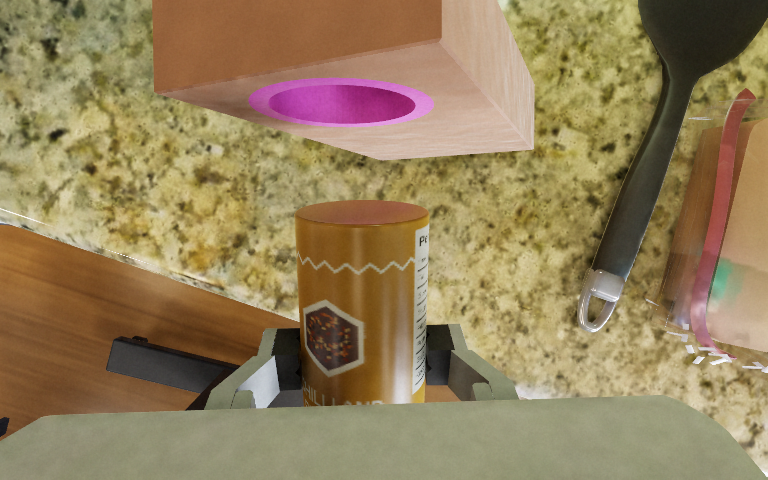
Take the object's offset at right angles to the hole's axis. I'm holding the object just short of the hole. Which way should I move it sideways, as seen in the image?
Left.
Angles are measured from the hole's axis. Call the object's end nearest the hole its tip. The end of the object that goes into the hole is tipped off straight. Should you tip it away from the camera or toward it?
away
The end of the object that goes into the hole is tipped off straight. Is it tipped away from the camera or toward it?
toward
